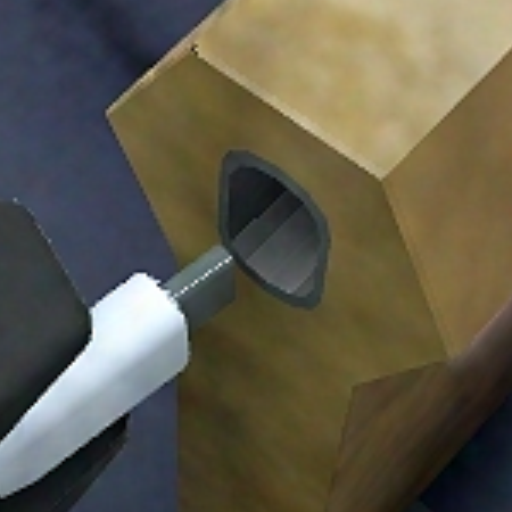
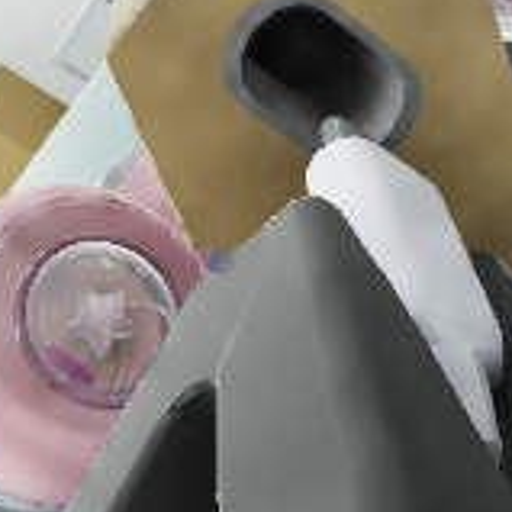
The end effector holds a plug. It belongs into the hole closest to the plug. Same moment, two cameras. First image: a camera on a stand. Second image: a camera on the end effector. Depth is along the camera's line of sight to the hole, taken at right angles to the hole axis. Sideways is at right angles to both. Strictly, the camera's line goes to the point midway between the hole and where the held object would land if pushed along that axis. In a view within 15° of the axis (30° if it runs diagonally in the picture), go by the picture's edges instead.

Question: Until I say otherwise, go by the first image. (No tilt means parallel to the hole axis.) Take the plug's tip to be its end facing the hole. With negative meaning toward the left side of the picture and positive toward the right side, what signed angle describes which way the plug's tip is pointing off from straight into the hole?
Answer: +8°
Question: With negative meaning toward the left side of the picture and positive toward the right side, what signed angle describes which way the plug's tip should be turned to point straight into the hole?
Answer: -8°
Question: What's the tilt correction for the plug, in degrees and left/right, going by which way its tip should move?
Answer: 8° left
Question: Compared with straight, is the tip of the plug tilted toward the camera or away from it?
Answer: The tip is tilted 8° toward the camera.
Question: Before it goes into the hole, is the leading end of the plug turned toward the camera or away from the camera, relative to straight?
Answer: toward
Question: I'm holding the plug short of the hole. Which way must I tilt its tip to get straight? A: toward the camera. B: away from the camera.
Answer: B
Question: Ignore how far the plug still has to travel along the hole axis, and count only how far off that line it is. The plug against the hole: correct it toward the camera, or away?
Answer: toward the camera
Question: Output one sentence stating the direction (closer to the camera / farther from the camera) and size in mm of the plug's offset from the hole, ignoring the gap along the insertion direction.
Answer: The plug is 5.7 mm farther from the camera.
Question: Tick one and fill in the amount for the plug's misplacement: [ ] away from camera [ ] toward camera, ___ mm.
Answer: Away from camera, 5.7 mm
